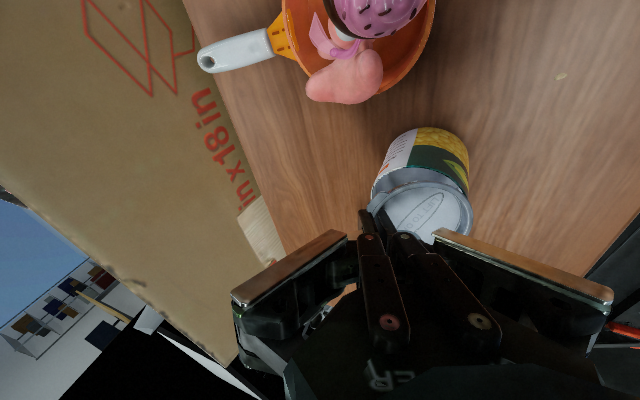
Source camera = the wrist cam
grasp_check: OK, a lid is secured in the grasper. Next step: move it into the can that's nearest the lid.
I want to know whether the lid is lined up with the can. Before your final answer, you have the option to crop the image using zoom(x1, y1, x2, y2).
zoom(340, 120, 520, 300)
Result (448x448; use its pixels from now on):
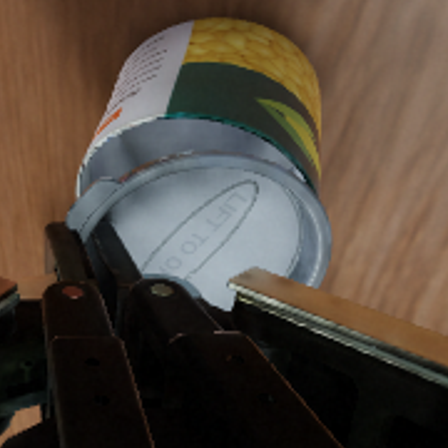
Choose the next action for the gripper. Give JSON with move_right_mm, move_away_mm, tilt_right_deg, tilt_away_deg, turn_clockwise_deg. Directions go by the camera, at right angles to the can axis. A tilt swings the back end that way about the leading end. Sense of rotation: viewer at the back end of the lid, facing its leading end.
{"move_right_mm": -1.6, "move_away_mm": -2.9, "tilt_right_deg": -19, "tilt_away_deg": 13, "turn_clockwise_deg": 0}
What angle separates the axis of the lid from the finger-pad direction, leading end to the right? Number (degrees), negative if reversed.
3.9
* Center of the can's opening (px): (188, 209)
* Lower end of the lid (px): (186, 247)
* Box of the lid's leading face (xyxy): [75, 148, 305, 330]
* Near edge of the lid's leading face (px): (199, 147)
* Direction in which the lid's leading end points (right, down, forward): [0.08, -0.50, 0.86]
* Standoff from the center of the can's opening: 12.0 mm
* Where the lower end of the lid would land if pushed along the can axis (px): (193, 218)
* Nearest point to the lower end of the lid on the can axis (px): (182, 238)
